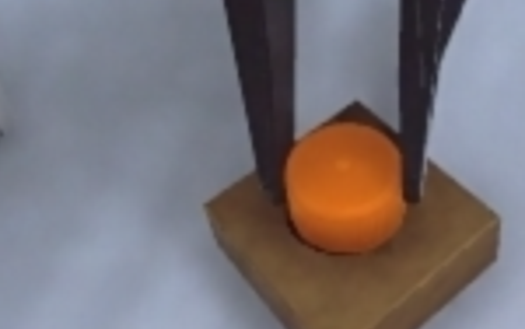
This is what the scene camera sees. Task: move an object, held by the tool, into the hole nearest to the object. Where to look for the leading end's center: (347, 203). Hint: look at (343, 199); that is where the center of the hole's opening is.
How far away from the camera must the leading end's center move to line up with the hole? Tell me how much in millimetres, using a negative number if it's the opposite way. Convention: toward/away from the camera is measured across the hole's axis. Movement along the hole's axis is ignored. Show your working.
Leading end at (347, 203), hole at (343, 199)
Gap along the axis ≈ 1.7 mm
Pushed straight in, it lands at (348, 208)
Its miss has a component of 9.3 px closer to the camera
Scale that way ≈ 4.55 px/mm
Offset = 9.3 / 4.55 = 2.0 mm
Answer: 2.0
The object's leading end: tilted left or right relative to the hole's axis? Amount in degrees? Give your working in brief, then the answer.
Leading end at (347, 203)
10 mm back along its center line: (343, 168)
If it were straight, that would be at (342, 169)
The difference has a component of 1.2 px right
At about 5.76 px/mm, that's 1.2 / 5.76 = 0.2 mm
Its upper end leans asin(0.2 / 10) = 1° that way, so its leading end points left
Answer: 1° left
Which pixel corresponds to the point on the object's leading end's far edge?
(340, 158)
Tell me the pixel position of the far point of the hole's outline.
(336, 151)
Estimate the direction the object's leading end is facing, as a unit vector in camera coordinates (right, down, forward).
[0.10, 0.74, 0.66]
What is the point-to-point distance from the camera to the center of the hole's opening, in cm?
14.2 cm
